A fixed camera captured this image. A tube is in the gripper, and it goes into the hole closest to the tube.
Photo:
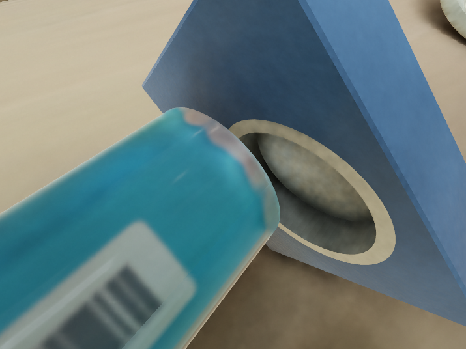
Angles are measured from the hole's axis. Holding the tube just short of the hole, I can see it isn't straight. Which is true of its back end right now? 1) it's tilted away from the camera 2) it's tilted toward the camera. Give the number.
2

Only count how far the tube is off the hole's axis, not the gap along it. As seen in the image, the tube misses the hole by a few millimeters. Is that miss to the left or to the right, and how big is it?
To the left, 19.7 mm

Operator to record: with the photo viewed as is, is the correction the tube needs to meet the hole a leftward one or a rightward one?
Rightward

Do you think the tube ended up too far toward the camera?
Yes

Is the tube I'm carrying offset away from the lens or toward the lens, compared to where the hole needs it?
It's offset toward the lens.

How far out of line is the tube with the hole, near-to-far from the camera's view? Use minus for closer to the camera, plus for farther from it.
-0.9 mm
